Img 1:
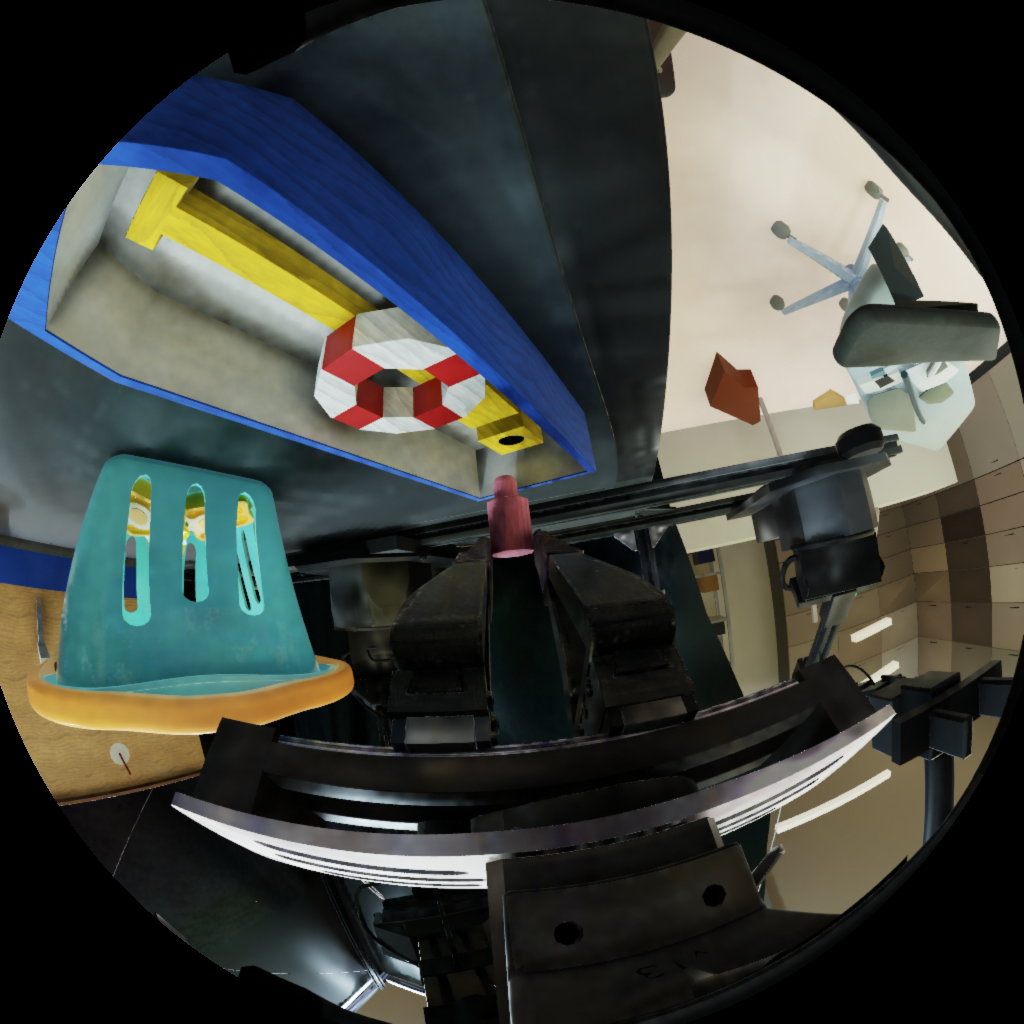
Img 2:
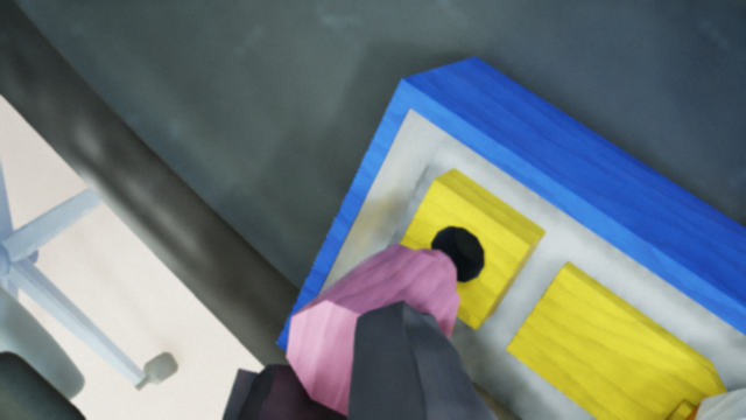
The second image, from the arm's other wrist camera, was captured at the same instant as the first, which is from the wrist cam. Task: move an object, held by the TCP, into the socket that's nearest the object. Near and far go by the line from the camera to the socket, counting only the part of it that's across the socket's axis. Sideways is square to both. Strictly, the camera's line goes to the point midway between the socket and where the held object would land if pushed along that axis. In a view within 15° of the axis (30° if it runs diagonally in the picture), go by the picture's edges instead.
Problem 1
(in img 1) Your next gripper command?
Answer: Tilt the object's tail end 3 degrees away from the camera, pivoting on its leading end. Shift the object 5 mm right and 1 mm towards the camera. Then slide it straight in.
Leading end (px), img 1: (504, 478)
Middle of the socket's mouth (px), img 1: (511, 442)
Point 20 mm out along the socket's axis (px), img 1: (517, 484)
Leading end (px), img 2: (436, 270)
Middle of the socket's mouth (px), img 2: (455, 256)
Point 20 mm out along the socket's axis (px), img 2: (406, 294)
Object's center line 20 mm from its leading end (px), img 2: (382, 320)
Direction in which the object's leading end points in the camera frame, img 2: [0.47, -0.32, 0.82]
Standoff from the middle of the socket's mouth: 16 mm
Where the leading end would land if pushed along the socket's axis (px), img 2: (473, 241)
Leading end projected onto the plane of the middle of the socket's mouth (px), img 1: (500, 444)

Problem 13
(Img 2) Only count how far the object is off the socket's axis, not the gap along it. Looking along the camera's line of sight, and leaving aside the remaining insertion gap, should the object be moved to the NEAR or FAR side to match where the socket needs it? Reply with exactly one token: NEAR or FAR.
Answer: FAR
